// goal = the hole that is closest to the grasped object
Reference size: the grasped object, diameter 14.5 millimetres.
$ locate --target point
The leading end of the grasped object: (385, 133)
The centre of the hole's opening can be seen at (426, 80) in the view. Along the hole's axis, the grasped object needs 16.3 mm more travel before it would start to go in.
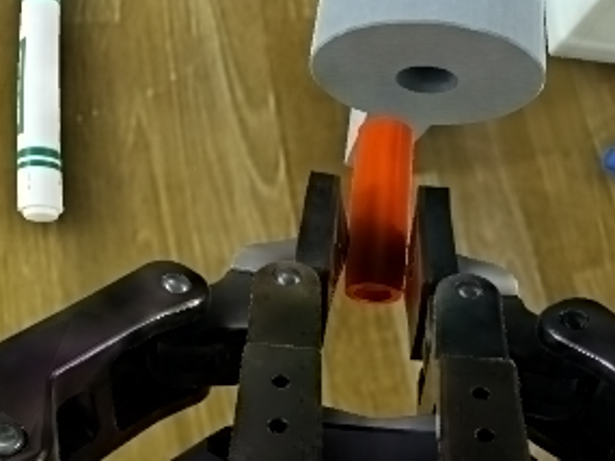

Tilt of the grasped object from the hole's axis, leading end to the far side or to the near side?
far side
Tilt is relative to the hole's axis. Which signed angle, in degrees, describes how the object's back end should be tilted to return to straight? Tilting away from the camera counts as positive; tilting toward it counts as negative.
+12°
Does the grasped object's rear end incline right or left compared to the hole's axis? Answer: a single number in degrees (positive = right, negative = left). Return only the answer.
1
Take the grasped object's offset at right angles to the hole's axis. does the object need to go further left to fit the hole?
no
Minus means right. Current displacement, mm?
9.6 mm
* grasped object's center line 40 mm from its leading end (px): (374, 271)
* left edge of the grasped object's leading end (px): (357, 130)
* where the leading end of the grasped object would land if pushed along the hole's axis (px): (391, 78)
